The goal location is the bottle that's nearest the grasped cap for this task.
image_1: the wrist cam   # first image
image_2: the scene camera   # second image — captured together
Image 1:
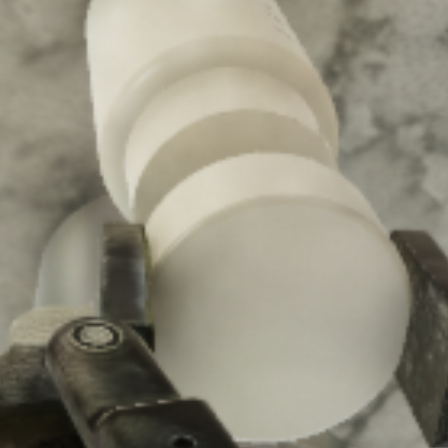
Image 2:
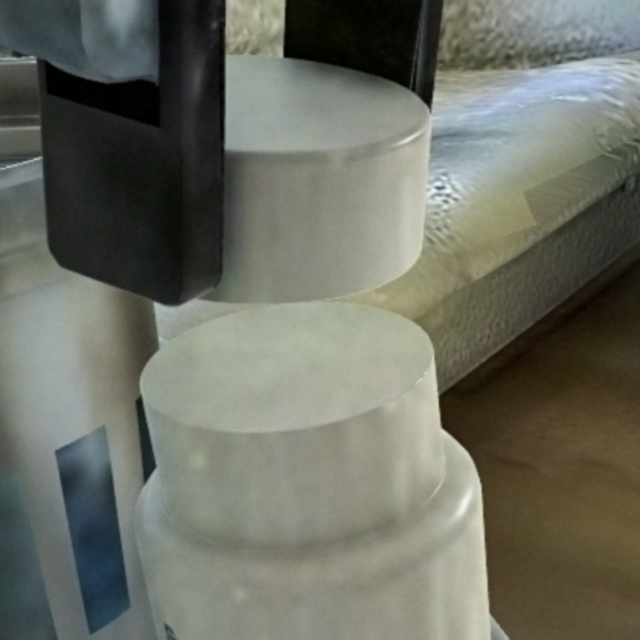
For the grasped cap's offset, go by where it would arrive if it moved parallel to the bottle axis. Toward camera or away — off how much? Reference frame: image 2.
0.8 mm away from the camera.
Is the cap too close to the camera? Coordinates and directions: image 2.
No.
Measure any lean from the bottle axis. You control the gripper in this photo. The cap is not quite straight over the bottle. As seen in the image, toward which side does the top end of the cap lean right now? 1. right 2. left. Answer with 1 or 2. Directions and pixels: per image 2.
1
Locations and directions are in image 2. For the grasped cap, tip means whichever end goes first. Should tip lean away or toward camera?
toward
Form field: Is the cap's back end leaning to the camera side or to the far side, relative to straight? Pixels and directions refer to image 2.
The back end leans 3° to the camera side.
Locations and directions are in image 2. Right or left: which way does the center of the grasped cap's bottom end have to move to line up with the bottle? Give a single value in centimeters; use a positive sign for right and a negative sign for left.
+0.25
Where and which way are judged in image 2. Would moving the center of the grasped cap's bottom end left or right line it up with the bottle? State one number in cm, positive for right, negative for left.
+0.25
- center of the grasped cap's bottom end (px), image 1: (261, 275)
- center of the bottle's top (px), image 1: (240, 207)
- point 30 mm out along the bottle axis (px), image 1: (270, 302)
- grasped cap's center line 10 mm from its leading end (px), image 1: (270, 302)
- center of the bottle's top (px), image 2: (286, 359)
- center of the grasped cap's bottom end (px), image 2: (250, 233)
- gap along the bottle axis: 1.88 cm
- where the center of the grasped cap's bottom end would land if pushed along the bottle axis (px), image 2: (268, 359)
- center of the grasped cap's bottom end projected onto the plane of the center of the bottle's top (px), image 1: (243, 218)
